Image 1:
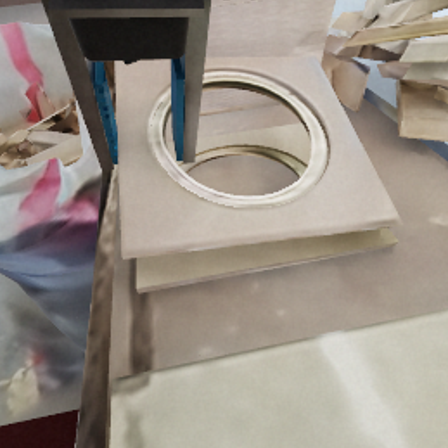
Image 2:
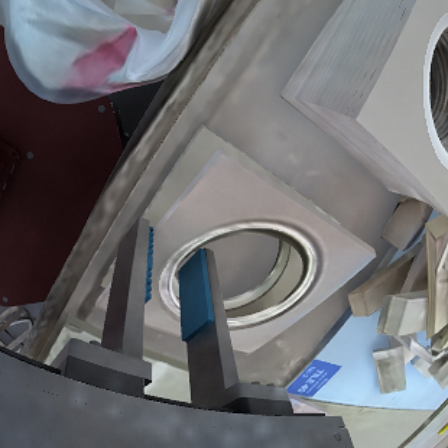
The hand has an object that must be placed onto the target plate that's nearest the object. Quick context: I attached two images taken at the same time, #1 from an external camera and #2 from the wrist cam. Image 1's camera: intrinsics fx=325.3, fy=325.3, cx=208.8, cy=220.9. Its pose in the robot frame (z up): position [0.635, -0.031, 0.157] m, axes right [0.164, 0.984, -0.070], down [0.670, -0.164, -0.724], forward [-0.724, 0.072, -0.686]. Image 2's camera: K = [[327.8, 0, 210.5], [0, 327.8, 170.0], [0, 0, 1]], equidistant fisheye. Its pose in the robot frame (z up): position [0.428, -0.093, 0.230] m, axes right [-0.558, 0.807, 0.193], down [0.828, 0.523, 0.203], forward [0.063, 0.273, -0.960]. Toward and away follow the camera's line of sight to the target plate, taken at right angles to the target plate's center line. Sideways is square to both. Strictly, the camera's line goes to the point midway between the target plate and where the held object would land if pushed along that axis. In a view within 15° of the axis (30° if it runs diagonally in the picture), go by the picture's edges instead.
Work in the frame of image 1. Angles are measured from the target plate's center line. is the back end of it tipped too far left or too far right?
right
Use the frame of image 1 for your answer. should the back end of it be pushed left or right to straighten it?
left
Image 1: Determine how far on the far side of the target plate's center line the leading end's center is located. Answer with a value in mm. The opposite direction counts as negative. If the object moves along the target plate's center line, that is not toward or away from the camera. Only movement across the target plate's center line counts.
-1
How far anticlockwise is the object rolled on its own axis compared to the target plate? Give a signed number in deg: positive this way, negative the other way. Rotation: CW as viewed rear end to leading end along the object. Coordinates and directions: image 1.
0
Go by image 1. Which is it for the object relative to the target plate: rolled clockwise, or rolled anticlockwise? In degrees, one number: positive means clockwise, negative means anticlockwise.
0
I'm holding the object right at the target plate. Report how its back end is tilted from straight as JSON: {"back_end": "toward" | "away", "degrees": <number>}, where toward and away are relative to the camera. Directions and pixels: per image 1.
{"back_end": "toward", "degrees": 16}
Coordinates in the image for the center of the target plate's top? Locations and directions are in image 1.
[239, 184]
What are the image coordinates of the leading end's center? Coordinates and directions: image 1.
[239, 137]
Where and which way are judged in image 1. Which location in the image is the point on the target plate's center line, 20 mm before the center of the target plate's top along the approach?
[239, 155]
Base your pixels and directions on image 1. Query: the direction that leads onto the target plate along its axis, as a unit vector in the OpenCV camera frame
[0.07, 0.72, 0.69]
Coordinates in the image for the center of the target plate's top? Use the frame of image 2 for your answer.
[227, 256]
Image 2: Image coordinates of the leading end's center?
[238, 281]
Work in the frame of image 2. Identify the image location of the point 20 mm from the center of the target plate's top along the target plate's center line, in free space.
[235, 270]
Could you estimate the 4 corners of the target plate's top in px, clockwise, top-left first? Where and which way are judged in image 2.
[203, 125], [341, 222], [244, 348], [99, 285]
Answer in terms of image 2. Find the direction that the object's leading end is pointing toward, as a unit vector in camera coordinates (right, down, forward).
[-0.10, -0.50, 0.86]
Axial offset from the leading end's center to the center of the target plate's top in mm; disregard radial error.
32 mm
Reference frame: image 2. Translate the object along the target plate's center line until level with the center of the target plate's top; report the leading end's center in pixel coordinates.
[226, 257]
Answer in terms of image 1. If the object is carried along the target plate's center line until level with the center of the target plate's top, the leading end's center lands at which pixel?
[239, 185]
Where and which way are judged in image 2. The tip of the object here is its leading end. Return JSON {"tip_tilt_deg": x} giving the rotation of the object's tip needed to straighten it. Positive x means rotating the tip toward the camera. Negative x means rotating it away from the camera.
{"tip_tilt_deg": -14}
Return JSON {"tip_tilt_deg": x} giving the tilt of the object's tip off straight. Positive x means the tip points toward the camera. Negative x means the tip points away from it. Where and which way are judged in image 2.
{"tip_tilt_deg": 14}
